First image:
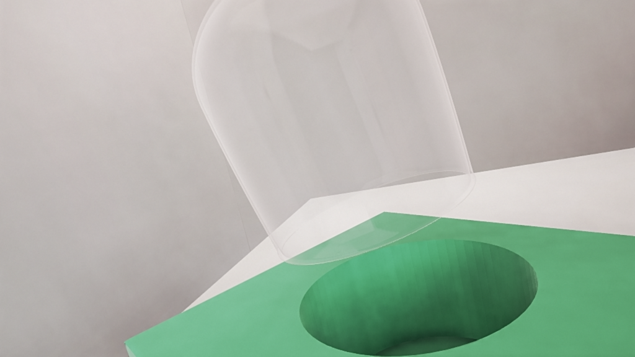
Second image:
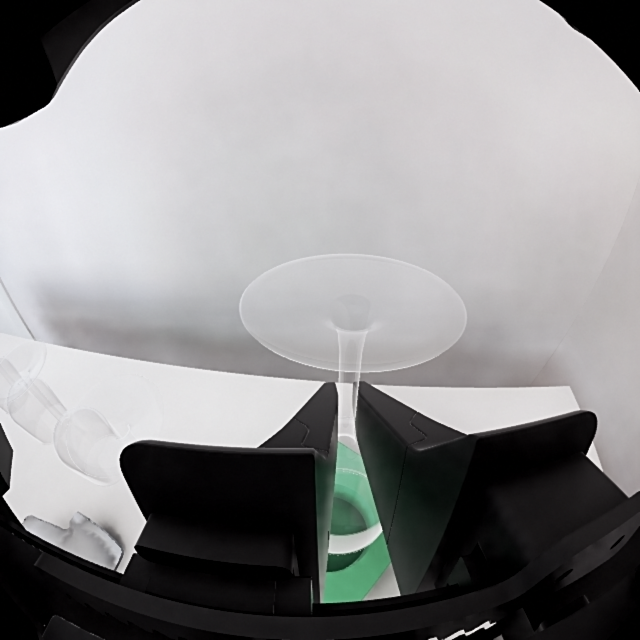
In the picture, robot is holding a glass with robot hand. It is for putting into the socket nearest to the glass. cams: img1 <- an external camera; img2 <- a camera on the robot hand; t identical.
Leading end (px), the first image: (373, 213)
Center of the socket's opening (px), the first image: (410, 284)
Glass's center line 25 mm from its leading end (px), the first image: (337, 125)
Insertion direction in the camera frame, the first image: [0.24, 0.95, 0.19]
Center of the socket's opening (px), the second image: (326, 526)
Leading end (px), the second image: (338, 510)
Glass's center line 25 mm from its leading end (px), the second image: (340, 492)
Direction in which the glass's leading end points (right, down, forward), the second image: [0.00, 0.84, 0.54]
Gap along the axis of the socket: 18.5 mm
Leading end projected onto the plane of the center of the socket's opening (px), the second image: (336, 516)
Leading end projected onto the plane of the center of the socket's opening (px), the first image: (387, 277)

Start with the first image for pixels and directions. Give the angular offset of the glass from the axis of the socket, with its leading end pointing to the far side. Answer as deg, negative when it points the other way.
-1

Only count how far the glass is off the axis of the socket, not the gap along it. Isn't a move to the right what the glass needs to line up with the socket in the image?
Yes

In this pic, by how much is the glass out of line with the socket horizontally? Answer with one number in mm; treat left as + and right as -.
+5.4 mm

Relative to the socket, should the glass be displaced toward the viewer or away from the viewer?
Toward the viewer

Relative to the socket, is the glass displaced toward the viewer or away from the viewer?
Away from the viewer
